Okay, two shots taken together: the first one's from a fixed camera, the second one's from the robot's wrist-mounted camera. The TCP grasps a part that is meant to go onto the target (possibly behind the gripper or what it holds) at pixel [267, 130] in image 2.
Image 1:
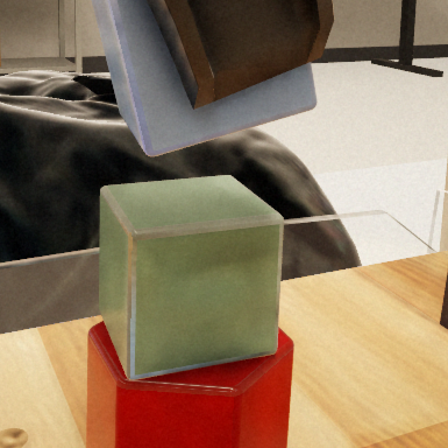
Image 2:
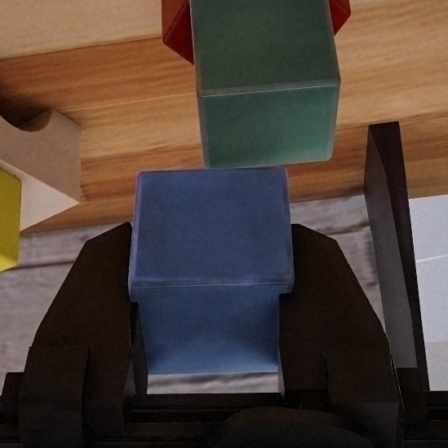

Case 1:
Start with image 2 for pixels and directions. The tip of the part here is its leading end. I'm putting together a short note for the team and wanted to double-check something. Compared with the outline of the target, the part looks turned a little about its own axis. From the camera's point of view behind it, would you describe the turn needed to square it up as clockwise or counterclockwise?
Counterclockwise
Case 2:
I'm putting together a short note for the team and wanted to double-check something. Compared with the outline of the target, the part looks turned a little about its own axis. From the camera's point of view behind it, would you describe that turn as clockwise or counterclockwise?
Clockwise
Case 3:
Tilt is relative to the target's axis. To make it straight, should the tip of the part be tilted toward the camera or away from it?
The tip should be tilted 14° toward the camera.
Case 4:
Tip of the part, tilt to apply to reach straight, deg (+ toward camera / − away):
14°
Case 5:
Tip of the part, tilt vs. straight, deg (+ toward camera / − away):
-14°
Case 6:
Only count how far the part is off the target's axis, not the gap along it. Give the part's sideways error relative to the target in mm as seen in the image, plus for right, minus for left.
-13.5 mm
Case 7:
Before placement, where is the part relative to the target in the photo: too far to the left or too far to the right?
It's too far to the left.
